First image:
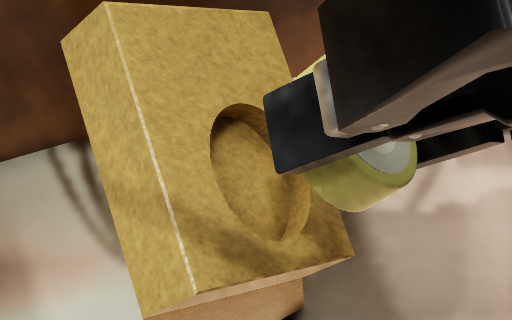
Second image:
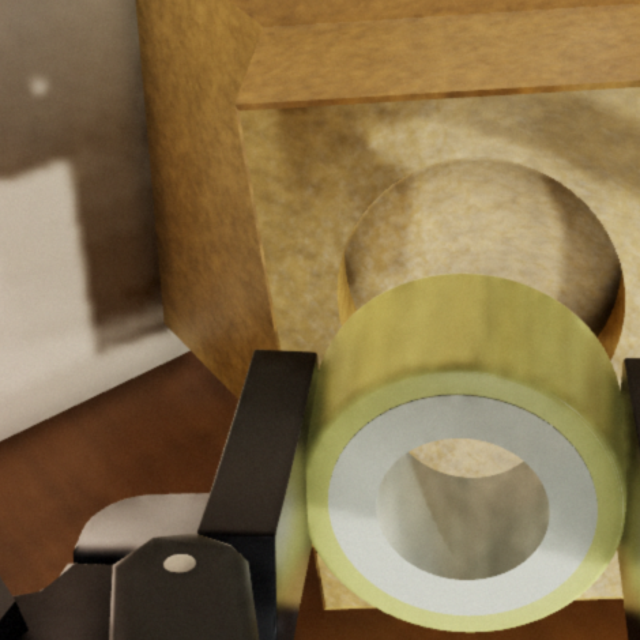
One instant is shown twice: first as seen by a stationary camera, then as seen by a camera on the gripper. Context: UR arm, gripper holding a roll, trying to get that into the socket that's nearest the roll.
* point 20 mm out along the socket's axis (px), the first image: (307, 145)
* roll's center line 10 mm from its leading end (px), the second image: (466, 470)
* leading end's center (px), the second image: (468, 410)
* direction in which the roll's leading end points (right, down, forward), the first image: [-0.61, 0.45, 0.65]
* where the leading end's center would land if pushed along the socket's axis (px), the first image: (266, 179)
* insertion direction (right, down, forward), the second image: [0.03, -0.51, 0.86]
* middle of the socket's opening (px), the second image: (481, 303)

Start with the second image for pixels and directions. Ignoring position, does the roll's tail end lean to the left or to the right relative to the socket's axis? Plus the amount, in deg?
1° right

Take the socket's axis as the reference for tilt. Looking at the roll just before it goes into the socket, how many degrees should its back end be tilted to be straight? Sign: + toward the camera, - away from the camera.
+5°

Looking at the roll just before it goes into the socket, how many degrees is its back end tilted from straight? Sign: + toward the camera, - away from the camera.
-5°
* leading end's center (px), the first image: (328, 145)
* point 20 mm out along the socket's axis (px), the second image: (476, 394)
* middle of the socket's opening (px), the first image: (261, 170)

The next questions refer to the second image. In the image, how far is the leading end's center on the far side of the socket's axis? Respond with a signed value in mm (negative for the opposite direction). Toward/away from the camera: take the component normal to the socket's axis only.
-3

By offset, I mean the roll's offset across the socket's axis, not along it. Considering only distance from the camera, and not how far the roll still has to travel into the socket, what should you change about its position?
Move it farther from the camera
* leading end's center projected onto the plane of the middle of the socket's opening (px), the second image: (475, 286)
